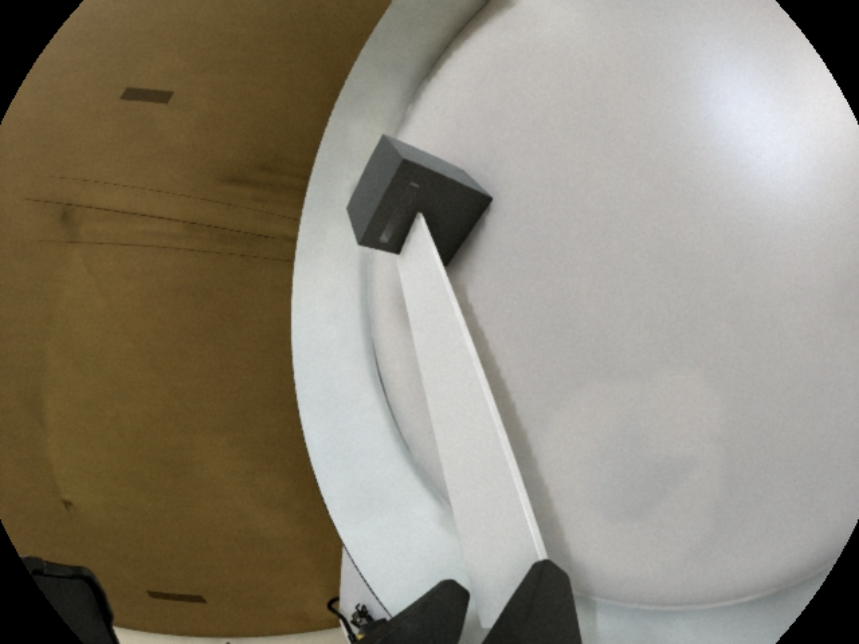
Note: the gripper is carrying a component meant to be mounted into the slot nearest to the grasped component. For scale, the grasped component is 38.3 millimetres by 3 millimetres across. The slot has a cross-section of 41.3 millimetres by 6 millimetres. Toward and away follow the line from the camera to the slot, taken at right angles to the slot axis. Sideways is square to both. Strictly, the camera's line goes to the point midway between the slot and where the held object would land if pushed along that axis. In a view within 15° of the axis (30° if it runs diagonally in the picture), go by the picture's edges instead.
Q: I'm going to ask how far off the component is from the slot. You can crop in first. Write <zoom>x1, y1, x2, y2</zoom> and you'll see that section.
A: <zoom>320, 50, 660, 390</zoom>
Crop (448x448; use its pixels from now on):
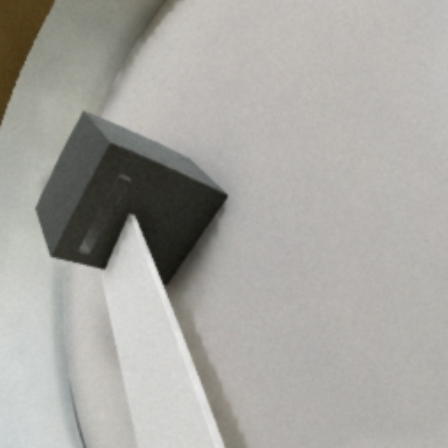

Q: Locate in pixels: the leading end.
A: (117, 246)

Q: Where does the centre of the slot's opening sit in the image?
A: (103, 216)

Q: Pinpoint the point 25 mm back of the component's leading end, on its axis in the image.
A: (125, 273)

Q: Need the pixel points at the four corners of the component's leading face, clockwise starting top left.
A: (129, 213), (134, 215), (106, 277), (101, 276)

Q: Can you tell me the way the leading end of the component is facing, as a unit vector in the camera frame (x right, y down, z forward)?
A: [-0.19, -0.69, 0.70]

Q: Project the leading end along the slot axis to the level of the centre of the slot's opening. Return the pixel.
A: (116, 245)

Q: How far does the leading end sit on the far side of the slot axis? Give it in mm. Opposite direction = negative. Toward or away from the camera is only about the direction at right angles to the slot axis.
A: +20

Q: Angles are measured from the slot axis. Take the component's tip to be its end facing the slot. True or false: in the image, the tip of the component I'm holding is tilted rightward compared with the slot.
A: True

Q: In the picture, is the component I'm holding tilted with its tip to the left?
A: No

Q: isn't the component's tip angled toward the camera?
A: no

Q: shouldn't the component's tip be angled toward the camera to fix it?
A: yes

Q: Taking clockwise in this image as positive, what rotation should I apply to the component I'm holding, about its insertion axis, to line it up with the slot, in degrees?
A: +6°

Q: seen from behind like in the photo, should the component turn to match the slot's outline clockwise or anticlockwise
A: clockwise
